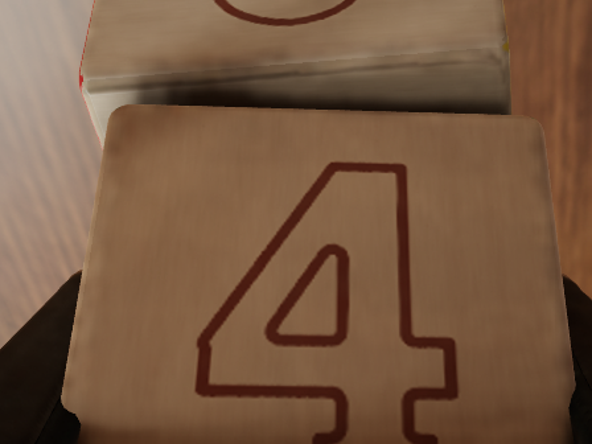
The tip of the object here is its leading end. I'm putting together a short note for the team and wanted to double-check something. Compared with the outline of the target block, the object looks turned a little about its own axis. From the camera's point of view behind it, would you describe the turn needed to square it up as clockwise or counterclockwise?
Counterclockwise

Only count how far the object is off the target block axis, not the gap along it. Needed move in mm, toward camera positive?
2 mm

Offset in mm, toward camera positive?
-2 mm

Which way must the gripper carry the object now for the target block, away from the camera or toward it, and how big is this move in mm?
Toward the camera, 2 mm.

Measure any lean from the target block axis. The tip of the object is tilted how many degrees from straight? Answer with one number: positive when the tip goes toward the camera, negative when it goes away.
+4°
